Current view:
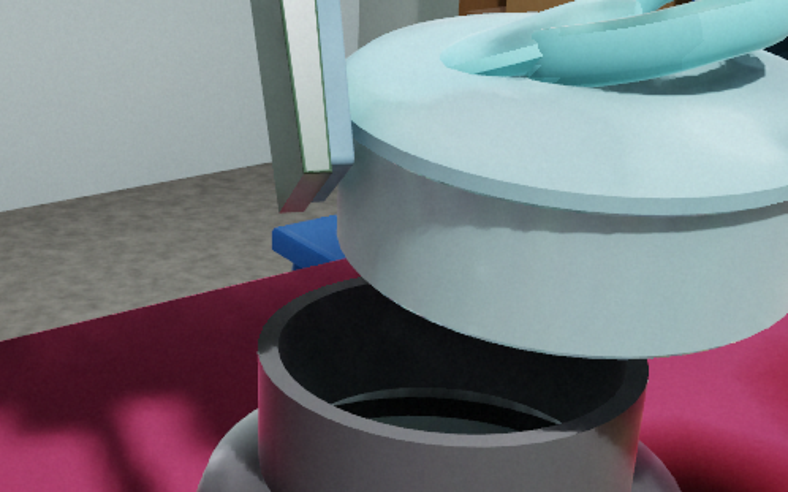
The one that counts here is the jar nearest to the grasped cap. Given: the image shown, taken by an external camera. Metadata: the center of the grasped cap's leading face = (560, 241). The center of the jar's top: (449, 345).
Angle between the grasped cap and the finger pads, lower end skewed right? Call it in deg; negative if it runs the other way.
0
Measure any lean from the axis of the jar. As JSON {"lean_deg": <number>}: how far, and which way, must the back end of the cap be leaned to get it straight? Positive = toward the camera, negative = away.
{"lean_deg": -5}
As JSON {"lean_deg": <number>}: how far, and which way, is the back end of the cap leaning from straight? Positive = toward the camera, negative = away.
{"lean_deg": 5}
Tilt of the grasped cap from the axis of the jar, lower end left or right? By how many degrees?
left, 2 deg
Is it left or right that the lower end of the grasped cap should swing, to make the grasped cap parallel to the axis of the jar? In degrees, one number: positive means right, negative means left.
+2
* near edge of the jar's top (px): (431, 445)
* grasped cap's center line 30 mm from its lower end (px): (593, 32)
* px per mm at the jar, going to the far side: 3.0
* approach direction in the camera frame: [0.00, 0.91, 0.42]
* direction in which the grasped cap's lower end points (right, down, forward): [-0.01, 0.86, 0.51]
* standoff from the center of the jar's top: 17 mm
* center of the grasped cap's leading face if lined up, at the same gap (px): (456, 241)
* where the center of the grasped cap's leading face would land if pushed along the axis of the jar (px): (549, 346)
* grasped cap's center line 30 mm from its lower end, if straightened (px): (584, 27)
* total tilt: 6 deg
